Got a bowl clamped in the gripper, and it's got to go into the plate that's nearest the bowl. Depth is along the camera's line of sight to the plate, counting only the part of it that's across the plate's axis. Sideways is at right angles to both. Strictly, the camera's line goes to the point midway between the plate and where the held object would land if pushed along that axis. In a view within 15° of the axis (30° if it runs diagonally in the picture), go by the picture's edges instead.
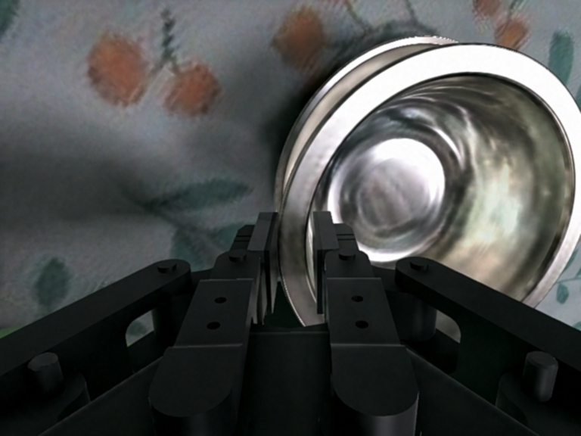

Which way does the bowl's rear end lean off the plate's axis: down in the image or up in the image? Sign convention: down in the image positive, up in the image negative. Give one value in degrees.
-1
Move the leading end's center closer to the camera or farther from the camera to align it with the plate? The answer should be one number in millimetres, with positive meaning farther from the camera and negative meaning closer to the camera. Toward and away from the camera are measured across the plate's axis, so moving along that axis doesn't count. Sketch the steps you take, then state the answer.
Leading end at (392, 195), plate at (403, 182)
Gap along the axis ≈ 11.3 mm
Pushed straight in, it lands at (380, 186)
Its miss has a component of 16.4 px closer to the camera
Scale that way ≈ 1.5 px/mm
Offset = 16.4 / 1.5 = 10.9 mm
Answer: 10.9
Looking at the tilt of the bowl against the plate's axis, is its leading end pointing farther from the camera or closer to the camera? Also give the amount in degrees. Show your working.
If it were straight, the bowl would be seen about 42° from end-on
It's seen about 33° from end-on
Its rear end leans 42 - 33 = 9° closer to the camera, so its leading end points farther from the camera
Answer: farther, 9°
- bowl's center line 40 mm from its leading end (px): (439, 224)
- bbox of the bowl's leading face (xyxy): [322, 120, 457, 261]
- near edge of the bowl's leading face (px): (336, 159)
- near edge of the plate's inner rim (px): (308, 118)
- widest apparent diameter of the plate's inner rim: 264 px
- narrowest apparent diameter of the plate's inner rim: 197 px
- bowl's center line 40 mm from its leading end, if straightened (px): (448, 233)
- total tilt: 10°
